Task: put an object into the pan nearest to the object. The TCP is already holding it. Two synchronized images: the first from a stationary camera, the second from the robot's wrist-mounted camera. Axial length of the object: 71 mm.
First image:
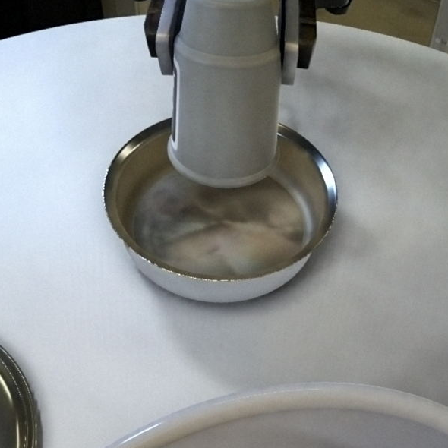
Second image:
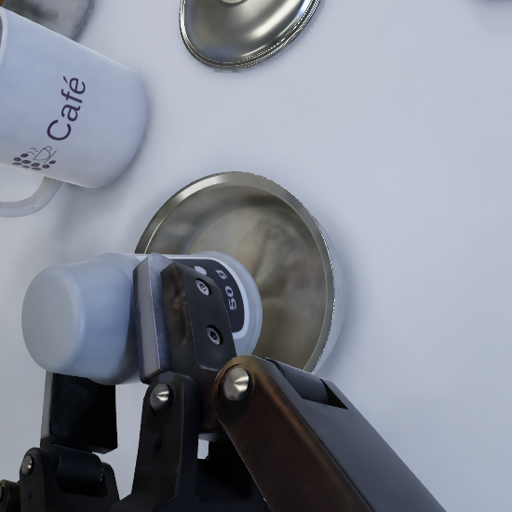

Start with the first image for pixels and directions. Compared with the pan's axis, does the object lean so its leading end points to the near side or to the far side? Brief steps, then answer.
If it were straight, the object would be seen about 49° from end-on
It's seen about 51° from end-on
Its back end leans 51 - 49 = 2° to the far side, so its leading end points to the near side
So: Near side
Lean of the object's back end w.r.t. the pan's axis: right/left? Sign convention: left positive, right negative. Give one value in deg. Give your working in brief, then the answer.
Leading end at (223, 152)
50 mm back along its center line: (228, 42)
If it were straight, that would be at (226, 44)
The difference has a component of 2.6 px right
At about 2.85 px/mm, that's 2.6 / 2.85 = 0.9 mm
Its back end leans asin(0.9 / 50) = 1° that way, so its leading end points left
So: -1
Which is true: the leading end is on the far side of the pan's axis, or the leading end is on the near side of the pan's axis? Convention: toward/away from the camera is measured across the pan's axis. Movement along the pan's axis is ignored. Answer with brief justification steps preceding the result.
The first image: leading end at (223, 152), pan at (221, 180)
The second image: leading end at (209, 314), pan at (213, 297)
Let g be the gap along the axis, d the offset away from the first image's camera, and s the offset to the right in the first image
s ≈ 0.5 mm
In the first image it looks 11.6 mm out along the axis: 0.71 g + 0.7 d = 11.6
In the second image it looks 1.1 mm out along the axis: 0.59 g - 0.53 d + 0.61 s = 1.1
Solving: g = 8.5 mm, d = 8.0 mm
So: Far side
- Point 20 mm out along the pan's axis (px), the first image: (222, 143)
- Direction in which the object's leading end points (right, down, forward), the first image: [0.03, 0.74, 0.67]
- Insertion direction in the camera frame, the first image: [0.06, 0.72, 0.69]
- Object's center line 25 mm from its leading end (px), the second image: (163, 317)
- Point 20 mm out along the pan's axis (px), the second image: (180, 296)
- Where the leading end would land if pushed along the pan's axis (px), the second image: (222, 314)
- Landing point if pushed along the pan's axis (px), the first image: (222, 167)
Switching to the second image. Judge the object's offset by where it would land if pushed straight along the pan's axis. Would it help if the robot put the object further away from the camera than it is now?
Yes
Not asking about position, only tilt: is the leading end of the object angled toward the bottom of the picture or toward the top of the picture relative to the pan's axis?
Up
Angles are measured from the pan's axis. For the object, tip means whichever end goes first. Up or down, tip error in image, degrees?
Up 2°
